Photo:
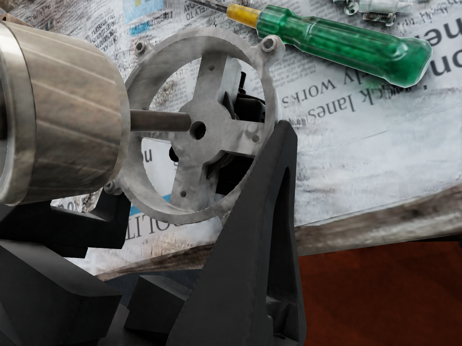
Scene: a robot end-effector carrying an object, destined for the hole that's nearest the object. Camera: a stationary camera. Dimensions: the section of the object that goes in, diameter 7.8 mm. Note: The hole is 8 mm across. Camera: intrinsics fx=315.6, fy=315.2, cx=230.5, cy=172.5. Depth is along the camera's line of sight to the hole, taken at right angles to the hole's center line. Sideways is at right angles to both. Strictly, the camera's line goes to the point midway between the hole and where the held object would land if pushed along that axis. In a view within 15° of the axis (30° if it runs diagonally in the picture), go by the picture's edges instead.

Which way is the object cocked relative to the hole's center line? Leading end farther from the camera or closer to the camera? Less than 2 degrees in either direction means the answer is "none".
closer
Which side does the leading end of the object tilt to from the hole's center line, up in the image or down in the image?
up
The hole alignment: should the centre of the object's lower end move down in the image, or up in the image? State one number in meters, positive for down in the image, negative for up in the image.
+0.001
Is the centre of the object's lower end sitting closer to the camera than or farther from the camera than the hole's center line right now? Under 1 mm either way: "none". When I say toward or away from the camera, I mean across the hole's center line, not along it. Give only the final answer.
farther
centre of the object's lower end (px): (184, 122)
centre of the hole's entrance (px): (197, 130)
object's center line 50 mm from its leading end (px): (58, 118)
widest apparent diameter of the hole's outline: 19 px
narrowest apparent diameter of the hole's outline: 15 px
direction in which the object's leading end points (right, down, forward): [0.61, -0.10, 0.78]
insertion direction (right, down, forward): [0.46, 0.12, 0.88]
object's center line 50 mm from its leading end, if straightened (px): (75, 73)
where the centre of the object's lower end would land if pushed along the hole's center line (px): (195, 127)
